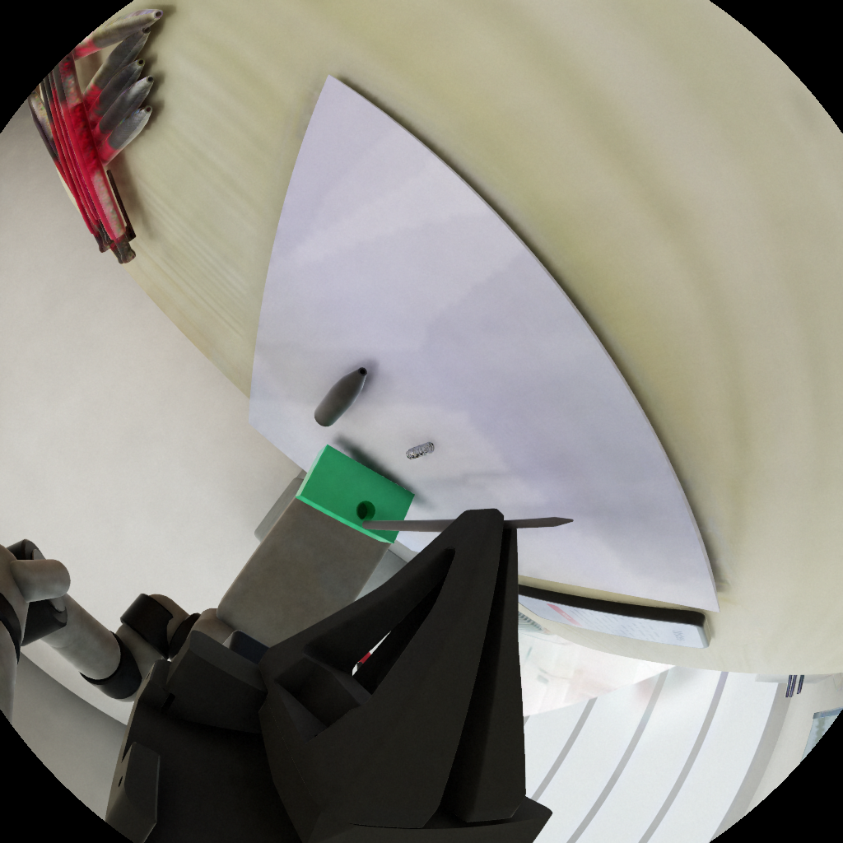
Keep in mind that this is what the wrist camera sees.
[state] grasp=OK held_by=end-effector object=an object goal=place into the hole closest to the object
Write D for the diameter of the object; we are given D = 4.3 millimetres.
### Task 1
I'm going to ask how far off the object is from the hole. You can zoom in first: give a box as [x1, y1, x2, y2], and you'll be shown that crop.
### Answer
[320, 490, 420, 590]
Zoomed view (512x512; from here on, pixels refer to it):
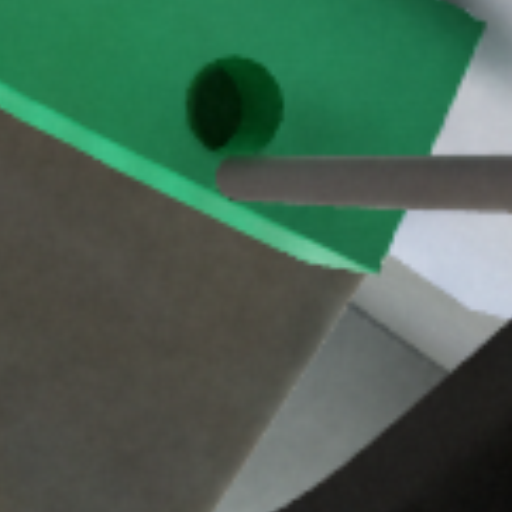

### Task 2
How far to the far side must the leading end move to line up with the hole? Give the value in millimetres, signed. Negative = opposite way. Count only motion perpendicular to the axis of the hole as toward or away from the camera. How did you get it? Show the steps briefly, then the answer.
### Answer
Leading end at [237, 177], hole at [235, 106]
Gap along the axis ≈ 9.4 mm
Pushed straight in, it lands at [206, 174]
Its miss has a component of 27.0 px to the near side
Scale that way ≈ 9.58 px/mm
Offset = 27.0 / 9.58 = 2.8 mm
Answer: +2.8

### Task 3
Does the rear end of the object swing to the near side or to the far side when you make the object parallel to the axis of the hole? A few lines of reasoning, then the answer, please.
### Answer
If it were straight, the object would be seen about 19° from end-on
It's seen about 24° from end-on
Its rear end leans 24 - 19 = 5° to the far side, so its leading end points to the near side
Answer: Near side

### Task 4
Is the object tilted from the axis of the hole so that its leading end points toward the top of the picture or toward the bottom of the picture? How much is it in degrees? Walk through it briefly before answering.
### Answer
Leading end at [237, 177]
30 mm back along its center line: [392, 181]
If it were straight, that would be at [358, 187]
The difference has a component of 5.8 px toward the top of the picture
At about 12.37 px/mm, that's 5.8 / 12.37 = 0.5 mm
Its rear end leans asin(0.5 / 30) = 1° that way, so its leading end points toward the bottom of the picture
Answer: Down, 1 degree

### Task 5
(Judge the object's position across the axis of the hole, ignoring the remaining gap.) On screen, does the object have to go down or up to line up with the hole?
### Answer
Up

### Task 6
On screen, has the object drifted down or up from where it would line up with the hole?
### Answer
Down

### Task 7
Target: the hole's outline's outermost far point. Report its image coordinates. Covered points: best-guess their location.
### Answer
[283, 108]

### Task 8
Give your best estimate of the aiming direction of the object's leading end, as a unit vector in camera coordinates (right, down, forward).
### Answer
[-0.55, 0.24, 0.80]

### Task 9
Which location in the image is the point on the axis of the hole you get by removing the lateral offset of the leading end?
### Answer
[266, 105]
